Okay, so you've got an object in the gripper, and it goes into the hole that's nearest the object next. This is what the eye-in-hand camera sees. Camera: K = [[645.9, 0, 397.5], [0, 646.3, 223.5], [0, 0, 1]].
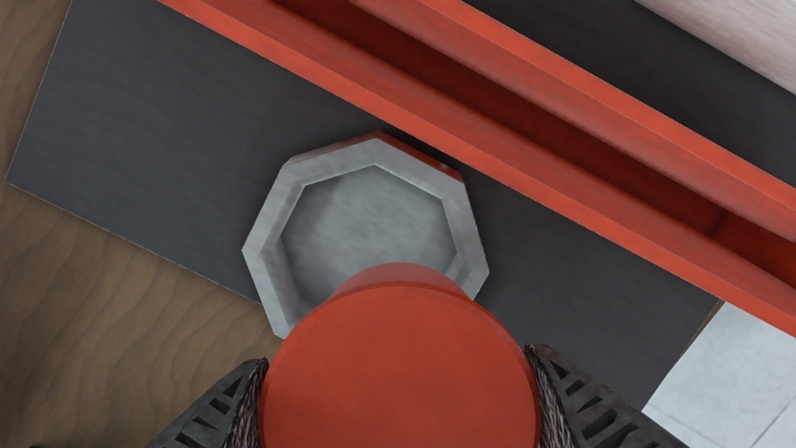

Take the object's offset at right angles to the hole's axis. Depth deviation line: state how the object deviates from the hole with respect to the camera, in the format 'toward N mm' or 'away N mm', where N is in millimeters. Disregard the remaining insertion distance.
away 6 mm
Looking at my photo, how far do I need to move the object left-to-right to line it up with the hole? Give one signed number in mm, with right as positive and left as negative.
-8 mm
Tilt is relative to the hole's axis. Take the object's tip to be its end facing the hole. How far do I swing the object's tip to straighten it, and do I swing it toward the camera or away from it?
5.8°, toward the camera
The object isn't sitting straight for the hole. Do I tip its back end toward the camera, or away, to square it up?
Away
